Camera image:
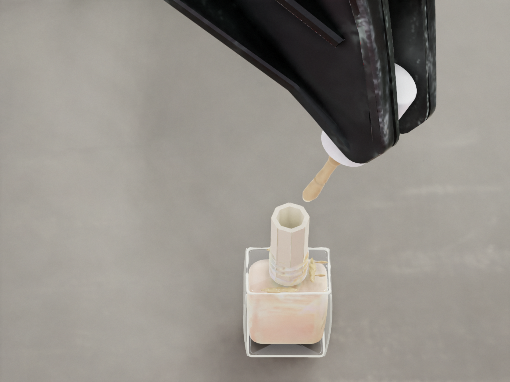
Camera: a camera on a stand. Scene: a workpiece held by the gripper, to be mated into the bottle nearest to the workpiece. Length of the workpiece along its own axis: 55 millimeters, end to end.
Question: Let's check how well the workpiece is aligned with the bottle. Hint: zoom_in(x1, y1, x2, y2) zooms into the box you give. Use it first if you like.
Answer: zoom_in(250, 130, 370, 250)
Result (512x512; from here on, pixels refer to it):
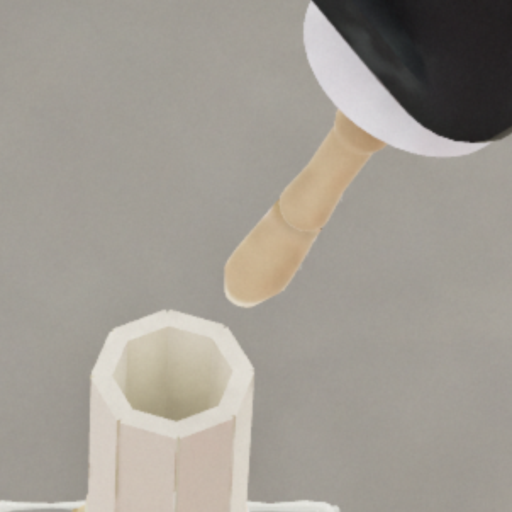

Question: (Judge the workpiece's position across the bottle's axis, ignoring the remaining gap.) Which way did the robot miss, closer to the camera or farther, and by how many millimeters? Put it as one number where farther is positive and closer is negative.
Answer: +3.8 mm

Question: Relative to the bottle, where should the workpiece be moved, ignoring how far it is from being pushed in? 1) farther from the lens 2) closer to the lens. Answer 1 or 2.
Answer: 2

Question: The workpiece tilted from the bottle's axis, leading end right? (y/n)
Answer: no

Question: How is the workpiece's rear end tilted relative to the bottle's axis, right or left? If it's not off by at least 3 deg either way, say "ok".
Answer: right

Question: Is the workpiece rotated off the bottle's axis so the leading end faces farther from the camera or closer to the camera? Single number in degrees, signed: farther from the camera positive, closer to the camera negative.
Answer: 1

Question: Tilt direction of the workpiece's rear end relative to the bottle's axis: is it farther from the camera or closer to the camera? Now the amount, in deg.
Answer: closer, 1 deg

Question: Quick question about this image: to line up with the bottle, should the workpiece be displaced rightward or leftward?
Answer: It should be displaced leftward.

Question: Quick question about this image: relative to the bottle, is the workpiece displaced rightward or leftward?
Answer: It's displaced rightward.
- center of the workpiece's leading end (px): (240, 296)
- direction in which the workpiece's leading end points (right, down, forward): [-0.37, 0.56, 0.74]
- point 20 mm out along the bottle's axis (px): (180, 185)
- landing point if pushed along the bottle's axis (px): (238, 333)
